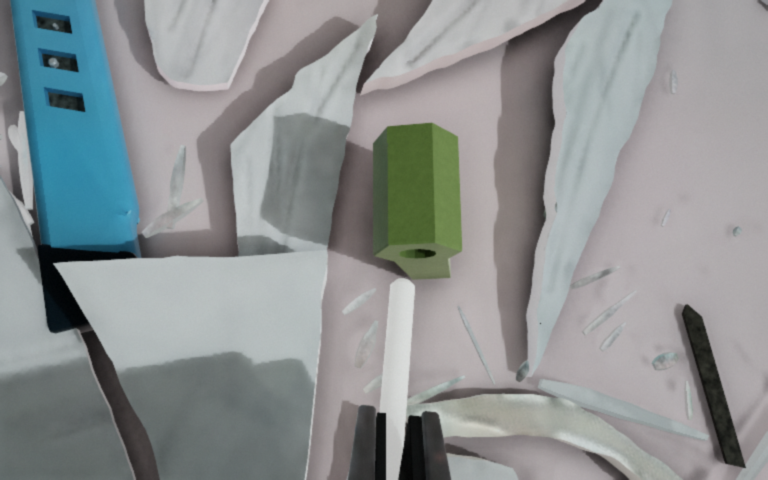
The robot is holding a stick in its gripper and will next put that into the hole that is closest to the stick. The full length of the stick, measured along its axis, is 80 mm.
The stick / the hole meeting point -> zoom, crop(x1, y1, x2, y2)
crop(320, 200, 510, 390)
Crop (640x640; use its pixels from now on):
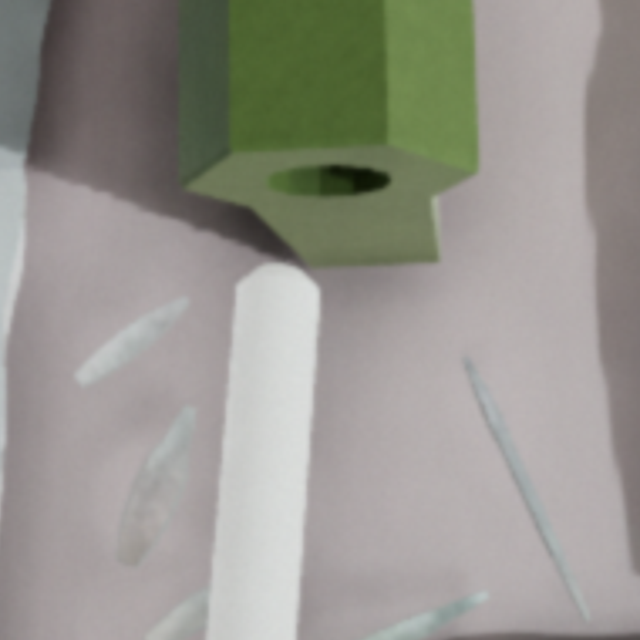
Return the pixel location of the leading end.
(280, 272)
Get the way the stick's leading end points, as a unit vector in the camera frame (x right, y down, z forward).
[0.08, -0.91, 0.40]
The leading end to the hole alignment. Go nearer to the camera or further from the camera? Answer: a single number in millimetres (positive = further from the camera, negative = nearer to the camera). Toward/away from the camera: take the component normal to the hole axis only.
-2.6
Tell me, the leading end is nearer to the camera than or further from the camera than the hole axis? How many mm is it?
2.6 mm further
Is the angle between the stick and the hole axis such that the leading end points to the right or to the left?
Right
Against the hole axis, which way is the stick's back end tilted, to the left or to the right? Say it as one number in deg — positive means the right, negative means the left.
-4.9
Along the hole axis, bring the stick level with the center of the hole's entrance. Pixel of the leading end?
(278, 189)
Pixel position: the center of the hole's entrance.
(327, 181)
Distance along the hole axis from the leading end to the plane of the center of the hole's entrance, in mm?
7.1 mm
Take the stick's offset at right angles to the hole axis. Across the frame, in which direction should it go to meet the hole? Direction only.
right
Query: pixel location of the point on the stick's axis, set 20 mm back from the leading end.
(261, 504)
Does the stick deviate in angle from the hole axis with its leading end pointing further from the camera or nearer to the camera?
Further
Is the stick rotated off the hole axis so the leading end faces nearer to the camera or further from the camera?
Further
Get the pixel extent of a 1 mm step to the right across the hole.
12.0
